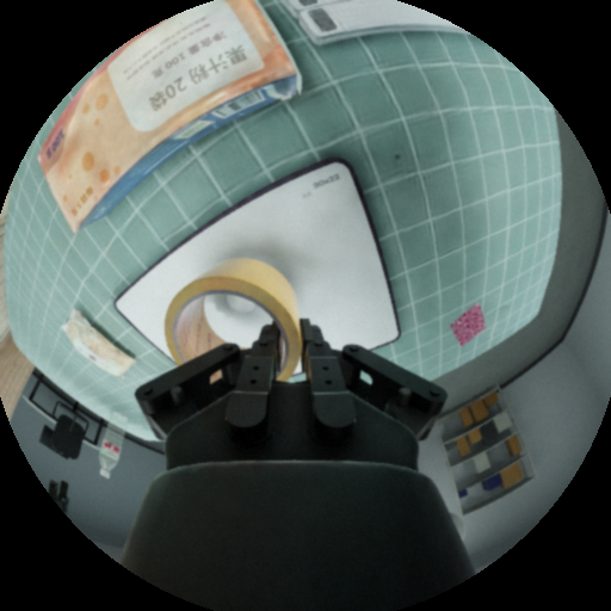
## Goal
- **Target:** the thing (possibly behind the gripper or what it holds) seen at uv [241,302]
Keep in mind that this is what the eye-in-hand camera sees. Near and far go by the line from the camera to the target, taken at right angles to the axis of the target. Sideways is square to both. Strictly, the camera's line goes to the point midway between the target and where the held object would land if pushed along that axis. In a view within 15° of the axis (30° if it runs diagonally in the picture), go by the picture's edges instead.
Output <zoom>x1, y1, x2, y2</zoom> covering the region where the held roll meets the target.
<zoom>200, 240, 360, 400</zoom>
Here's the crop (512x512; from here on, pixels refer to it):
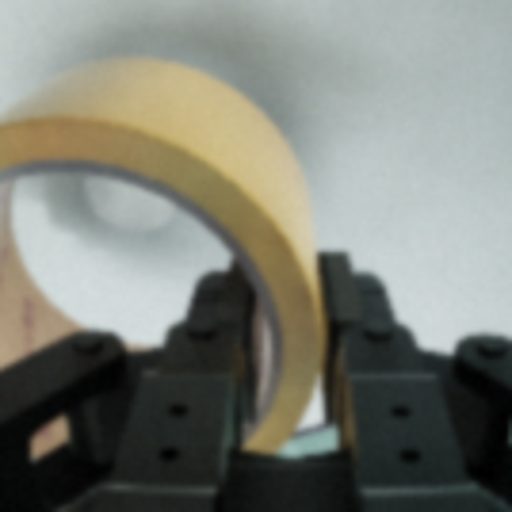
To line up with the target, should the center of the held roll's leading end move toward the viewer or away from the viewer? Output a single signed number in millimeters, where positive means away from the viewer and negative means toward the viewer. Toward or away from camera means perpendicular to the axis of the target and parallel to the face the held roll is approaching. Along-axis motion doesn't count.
2.0
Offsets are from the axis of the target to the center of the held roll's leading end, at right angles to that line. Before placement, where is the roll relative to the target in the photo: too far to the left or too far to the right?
It's too far to the right.
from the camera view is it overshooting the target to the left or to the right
to the right
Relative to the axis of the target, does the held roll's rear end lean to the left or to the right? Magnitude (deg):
left, 6°
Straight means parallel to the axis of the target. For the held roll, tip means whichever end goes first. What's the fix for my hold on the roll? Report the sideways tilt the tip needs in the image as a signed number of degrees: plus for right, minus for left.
-6°
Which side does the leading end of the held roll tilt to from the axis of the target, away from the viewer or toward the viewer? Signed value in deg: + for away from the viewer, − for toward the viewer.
15
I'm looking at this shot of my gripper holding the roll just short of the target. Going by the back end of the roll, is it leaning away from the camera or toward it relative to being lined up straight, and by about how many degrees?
Toward the camera, 15°
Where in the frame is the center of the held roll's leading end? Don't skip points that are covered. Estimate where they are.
(139, 230)
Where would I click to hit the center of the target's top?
(130, 199)
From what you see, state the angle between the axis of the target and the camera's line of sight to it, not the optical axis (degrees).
40°
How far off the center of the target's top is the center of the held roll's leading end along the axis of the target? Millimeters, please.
14.4 mm
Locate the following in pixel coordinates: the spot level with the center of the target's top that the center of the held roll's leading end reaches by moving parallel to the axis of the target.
(147, 197)
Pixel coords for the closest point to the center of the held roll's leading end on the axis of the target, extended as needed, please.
(122, 232)
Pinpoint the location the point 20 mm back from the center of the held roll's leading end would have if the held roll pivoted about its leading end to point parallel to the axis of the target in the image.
(128, 282)
